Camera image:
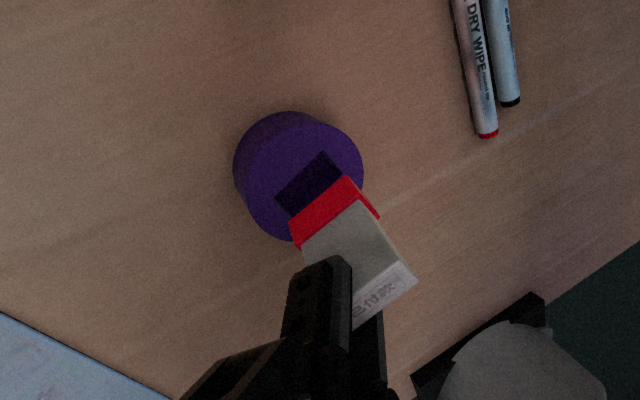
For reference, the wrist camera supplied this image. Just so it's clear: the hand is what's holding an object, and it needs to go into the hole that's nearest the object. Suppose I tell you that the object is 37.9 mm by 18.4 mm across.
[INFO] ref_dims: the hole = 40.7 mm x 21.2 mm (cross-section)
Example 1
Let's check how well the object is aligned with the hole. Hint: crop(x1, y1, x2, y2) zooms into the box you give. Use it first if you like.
crop(200, 90, 510, 400)
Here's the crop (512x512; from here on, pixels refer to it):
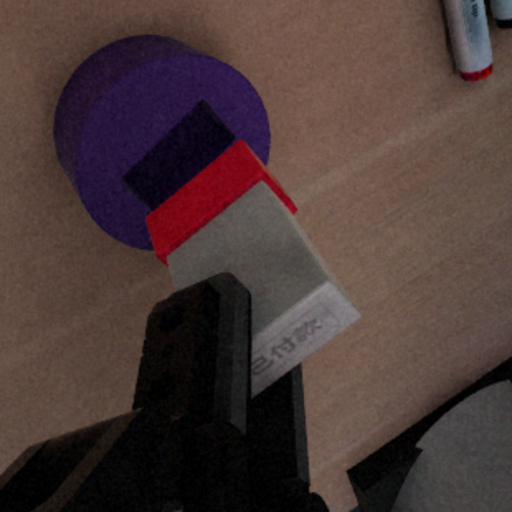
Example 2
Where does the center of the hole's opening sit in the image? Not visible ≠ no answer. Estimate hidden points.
[179, 158]
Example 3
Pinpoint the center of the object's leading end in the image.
[209, 196]
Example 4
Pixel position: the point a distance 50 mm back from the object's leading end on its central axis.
[260, 300]
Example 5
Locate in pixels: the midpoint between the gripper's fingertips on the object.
[229, 341]
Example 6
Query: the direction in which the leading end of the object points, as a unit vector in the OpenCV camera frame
[-0.22, -0.47, 0.85]
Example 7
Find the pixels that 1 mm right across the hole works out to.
2.7
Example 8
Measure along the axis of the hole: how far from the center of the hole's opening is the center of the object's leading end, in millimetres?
34.9 mm
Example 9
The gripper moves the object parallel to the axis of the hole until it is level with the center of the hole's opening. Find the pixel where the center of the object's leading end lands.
[169, 157]
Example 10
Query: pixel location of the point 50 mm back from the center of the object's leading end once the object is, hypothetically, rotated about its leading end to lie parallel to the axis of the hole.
[295, 279]
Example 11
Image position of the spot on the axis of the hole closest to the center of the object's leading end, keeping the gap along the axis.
[220, 197]
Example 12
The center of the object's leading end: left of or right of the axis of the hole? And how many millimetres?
Left, 3.7 mm
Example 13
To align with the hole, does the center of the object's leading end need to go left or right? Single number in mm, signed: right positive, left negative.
3.7
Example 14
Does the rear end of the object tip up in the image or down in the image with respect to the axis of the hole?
Down
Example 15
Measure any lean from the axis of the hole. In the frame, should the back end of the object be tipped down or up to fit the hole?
up
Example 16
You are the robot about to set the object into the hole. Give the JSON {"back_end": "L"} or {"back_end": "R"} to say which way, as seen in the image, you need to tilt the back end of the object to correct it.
{"back_end": "R"}
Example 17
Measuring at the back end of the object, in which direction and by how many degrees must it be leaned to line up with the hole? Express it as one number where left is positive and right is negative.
-10.0°
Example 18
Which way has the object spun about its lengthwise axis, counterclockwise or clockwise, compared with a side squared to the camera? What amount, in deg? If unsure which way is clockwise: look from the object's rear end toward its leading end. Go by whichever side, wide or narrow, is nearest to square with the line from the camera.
Counterclockwise, 15.6°
